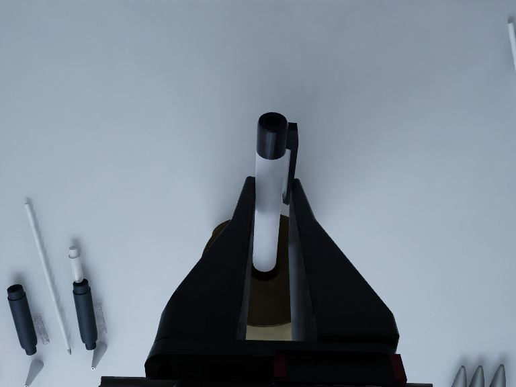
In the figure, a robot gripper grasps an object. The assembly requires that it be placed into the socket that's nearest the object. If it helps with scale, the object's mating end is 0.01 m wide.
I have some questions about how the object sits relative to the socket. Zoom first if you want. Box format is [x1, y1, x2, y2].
[210, 200, 320, 310]
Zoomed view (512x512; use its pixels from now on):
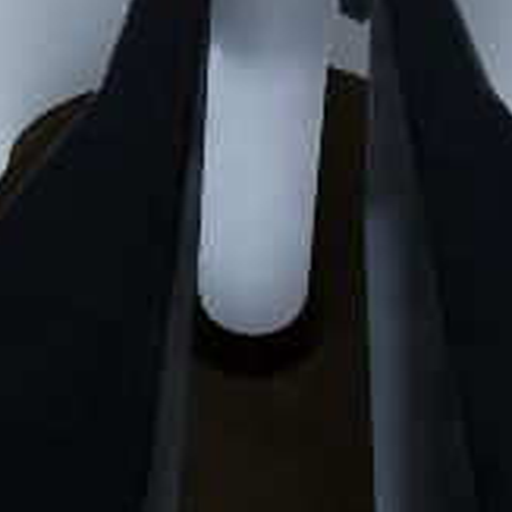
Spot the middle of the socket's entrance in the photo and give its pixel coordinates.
[251, 304]
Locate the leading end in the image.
[252, 290]
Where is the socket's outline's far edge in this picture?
[253, 233]
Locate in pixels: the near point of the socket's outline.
[248, 377]
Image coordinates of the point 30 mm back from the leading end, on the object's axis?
[266, 82]
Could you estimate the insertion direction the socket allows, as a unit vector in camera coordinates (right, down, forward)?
[-0.01, 0.57, 0.82]
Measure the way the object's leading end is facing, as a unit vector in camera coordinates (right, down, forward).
[-0.03, 0.67, 0.74]
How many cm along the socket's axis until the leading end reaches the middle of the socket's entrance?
0.31 cm
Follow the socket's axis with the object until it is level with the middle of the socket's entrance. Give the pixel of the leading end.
[252, 306]
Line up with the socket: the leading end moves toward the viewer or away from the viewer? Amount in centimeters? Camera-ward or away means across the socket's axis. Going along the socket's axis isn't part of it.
Away, 0.02 cm
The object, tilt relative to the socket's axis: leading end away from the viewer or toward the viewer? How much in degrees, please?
Toward, 8°
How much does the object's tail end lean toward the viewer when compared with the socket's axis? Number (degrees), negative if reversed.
-8
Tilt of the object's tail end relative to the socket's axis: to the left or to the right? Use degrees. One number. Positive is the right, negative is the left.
1
